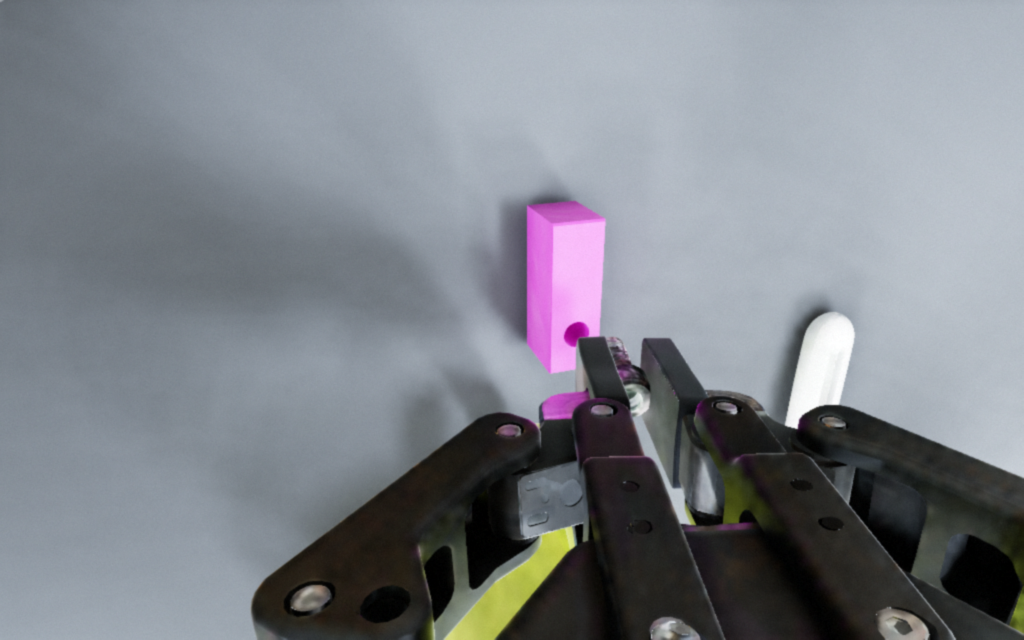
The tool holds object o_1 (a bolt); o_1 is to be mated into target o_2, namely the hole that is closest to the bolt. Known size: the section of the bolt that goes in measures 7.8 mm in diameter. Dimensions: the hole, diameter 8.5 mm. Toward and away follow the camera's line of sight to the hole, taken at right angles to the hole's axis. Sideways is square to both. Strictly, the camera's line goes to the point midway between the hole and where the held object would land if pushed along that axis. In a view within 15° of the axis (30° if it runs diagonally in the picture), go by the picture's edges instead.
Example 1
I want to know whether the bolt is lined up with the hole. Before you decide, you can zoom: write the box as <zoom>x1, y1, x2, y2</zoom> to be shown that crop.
<zoom>540, 300, 670, 430</zoom>
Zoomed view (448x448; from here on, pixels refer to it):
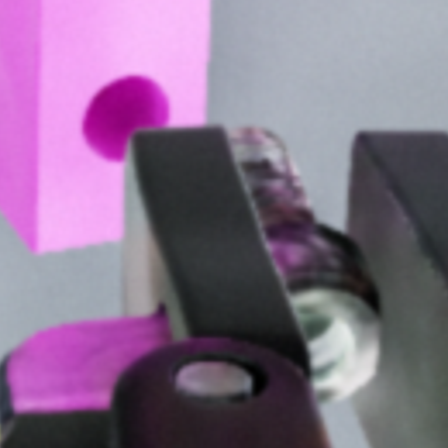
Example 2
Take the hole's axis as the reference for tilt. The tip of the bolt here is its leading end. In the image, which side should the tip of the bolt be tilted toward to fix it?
Left
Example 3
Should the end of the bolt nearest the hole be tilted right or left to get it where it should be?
left
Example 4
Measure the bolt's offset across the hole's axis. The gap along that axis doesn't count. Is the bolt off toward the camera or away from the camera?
toward the camera
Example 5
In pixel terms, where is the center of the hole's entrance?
[126, 118]
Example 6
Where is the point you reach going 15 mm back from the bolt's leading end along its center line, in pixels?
[281, 274]
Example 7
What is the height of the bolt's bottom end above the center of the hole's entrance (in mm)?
19 mm
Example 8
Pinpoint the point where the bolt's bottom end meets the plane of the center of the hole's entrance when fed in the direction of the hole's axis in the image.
[153, 77]
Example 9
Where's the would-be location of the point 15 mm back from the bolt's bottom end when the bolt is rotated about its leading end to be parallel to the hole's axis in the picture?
[329, 251]
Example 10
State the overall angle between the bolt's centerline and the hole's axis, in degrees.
16°
